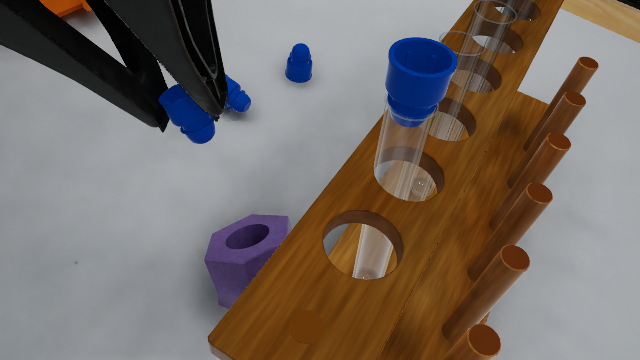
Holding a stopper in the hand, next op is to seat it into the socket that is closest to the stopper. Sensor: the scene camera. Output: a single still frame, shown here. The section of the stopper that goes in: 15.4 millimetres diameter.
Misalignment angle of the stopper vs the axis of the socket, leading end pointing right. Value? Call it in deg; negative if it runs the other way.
6

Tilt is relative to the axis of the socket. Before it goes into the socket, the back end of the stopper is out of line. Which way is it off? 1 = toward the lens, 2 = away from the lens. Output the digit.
1

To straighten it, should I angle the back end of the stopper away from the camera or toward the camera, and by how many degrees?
Away from the camera, 11 degrees

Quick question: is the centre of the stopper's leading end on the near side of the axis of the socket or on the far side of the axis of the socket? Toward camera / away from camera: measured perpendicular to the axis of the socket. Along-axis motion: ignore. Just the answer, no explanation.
far side

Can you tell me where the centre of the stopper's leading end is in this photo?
(204, 138)

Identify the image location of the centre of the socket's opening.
(247, 236)

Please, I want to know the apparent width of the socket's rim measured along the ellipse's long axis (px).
46

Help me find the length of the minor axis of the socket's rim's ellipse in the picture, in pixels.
21

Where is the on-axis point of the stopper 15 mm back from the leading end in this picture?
(187, 103)

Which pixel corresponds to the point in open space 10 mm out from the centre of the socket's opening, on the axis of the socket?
(239, 214)

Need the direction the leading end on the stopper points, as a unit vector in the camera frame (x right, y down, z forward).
[0.27, 0.77, 0.57]

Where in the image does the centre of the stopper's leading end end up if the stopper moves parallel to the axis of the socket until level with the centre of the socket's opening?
(239, 233)
